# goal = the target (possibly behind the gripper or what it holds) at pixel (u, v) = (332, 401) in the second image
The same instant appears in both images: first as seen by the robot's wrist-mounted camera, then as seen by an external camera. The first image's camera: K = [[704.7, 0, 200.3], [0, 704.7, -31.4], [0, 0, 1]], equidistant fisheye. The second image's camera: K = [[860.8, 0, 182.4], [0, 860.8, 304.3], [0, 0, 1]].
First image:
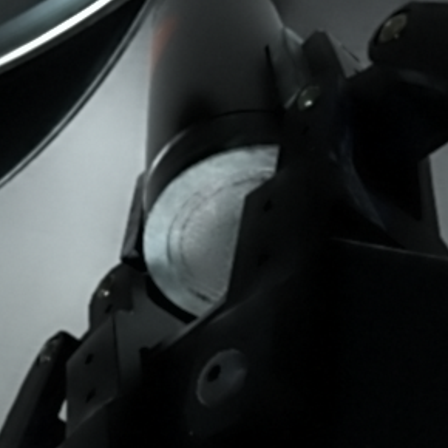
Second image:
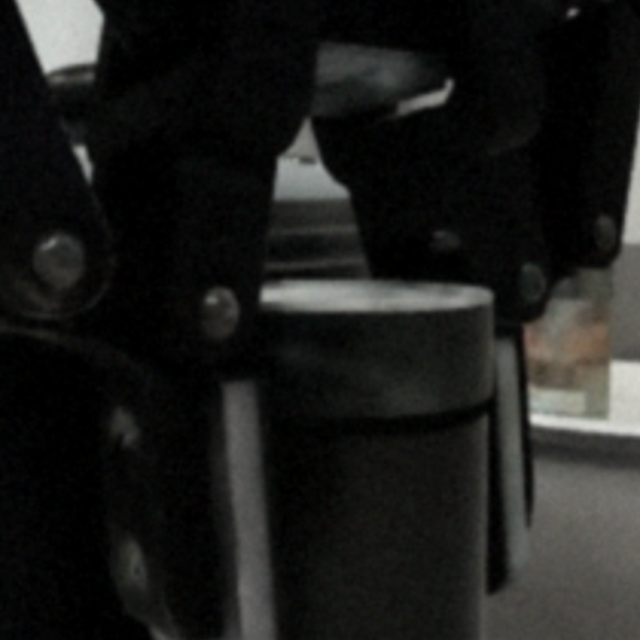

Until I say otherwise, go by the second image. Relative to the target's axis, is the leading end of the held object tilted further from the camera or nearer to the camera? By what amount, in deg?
0°
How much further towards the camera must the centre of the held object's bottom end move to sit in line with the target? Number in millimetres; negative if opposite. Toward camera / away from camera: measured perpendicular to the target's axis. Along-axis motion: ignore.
0.5
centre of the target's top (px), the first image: x=247, y=200
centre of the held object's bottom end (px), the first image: x=249, y=204
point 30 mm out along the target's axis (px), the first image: x=267, y=302
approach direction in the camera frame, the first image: [-0.05, -0.27, 0.96]
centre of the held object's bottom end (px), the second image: x=333, y=384
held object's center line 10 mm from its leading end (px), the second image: x=333, y=311
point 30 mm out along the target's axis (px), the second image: x=332, y=177
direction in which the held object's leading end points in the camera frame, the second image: [0.01, 1.00, 0.08]
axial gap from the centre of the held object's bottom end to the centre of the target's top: 2.2 mm
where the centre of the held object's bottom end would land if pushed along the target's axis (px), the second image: x=333, y=400
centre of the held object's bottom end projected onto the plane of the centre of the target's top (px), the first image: x=248, y=198
